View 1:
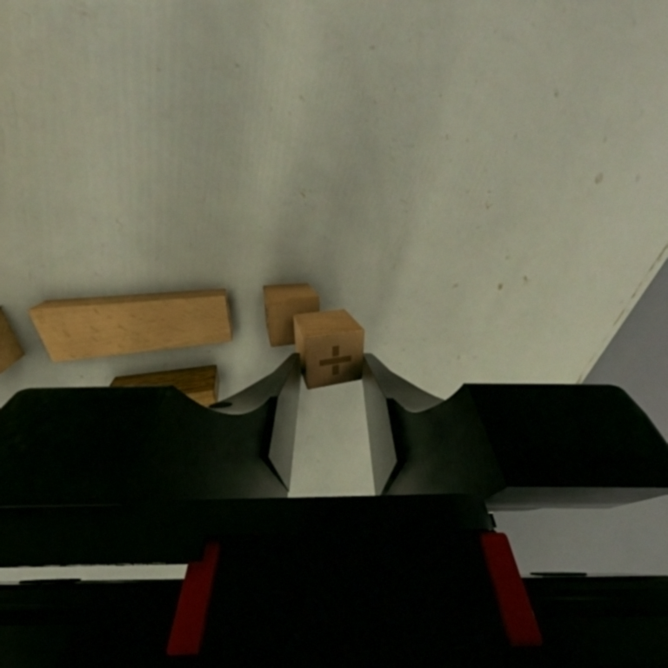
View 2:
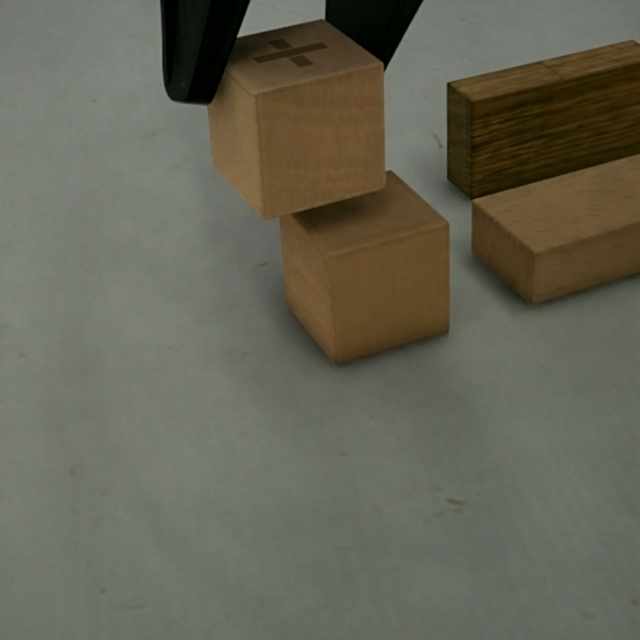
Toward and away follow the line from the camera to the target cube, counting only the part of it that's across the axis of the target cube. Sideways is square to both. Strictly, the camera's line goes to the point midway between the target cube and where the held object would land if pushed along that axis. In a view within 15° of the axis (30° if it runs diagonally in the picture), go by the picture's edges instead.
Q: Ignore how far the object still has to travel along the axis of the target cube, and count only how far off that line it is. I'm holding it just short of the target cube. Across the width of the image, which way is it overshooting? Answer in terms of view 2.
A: To the left.
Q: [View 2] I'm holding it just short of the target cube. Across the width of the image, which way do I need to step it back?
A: To the right.
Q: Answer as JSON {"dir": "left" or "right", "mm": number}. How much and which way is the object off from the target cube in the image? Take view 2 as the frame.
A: {"dir": "left", "mm": 14.1}
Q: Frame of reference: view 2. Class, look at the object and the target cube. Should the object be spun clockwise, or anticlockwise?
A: clockwise
